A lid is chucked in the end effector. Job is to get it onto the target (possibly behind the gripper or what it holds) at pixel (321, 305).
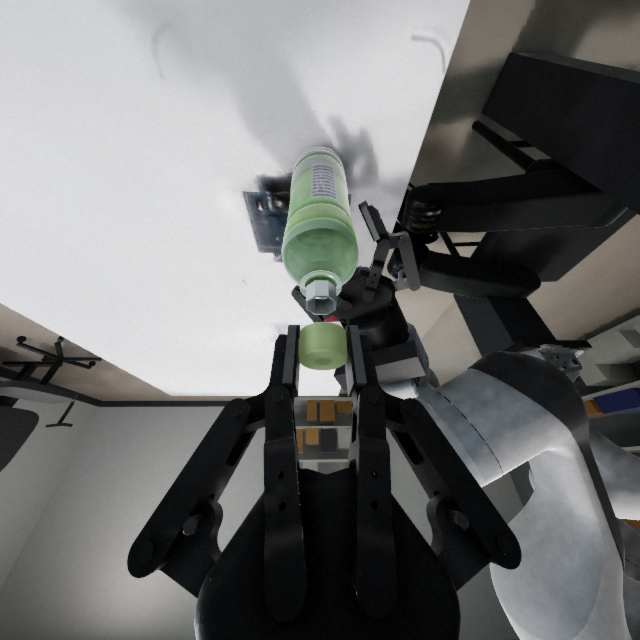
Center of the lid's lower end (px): (322, 334)
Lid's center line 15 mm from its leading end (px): (323, 357)
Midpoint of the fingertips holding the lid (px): (322, 341)
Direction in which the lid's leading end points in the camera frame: [0.00, -0.82, 0.57]
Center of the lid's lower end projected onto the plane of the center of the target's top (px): (322, 299)
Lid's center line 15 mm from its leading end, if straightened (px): (323, 356)
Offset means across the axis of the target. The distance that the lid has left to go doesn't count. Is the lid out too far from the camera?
No
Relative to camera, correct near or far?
Far
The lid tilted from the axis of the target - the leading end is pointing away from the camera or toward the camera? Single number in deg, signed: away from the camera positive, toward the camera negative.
-0.2
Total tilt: 0.3°
